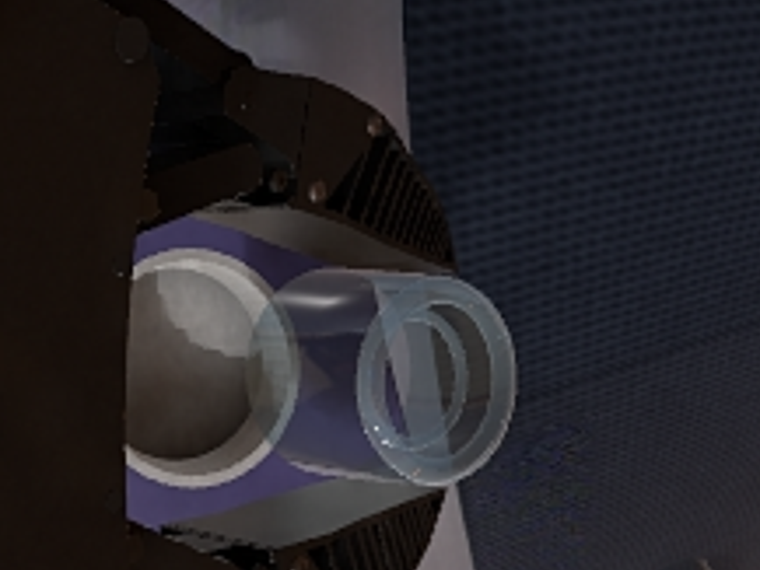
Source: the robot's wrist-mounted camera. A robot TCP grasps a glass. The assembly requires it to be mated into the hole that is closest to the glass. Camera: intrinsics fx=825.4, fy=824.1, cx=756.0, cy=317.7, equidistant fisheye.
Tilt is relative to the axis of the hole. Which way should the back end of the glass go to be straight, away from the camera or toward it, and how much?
Toward the camera, 13 degrees.
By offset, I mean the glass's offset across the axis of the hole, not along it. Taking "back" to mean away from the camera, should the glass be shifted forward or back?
forward
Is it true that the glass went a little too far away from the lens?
Yes
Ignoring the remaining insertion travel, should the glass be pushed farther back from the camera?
No.
